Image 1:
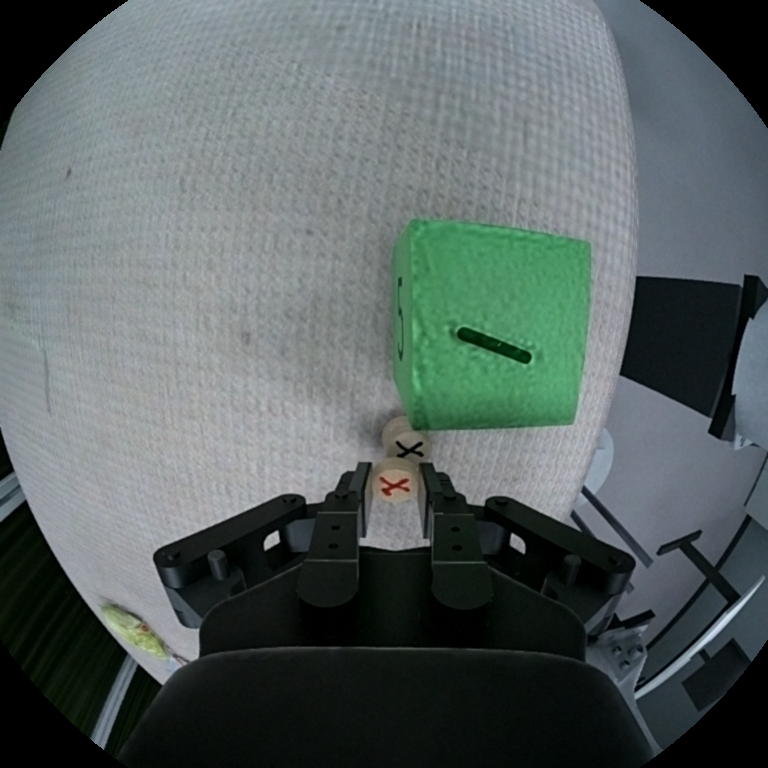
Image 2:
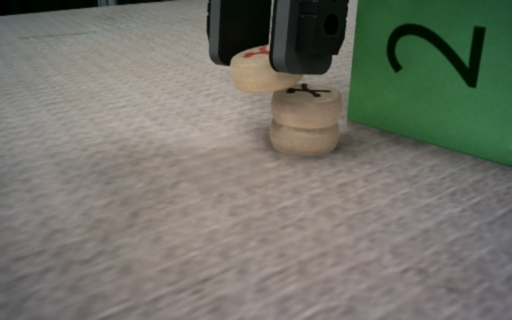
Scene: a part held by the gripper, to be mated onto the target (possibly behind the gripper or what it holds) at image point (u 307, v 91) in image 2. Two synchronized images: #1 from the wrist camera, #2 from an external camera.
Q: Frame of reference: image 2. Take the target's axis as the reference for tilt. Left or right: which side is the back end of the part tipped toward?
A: Left
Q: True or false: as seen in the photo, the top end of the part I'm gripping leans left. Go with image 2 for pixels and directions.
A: True
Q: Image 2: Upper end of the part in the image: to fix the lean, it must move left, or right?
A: right
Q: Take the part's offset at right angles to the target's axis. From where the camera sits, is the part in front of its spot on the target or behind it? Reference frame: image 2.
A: in front
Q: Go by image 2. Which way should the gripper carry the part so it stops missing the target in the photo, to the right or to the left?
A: It should carry it to the right.
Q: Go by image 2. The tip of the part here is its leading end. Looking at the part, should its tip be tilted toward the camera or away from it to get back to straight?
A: toward
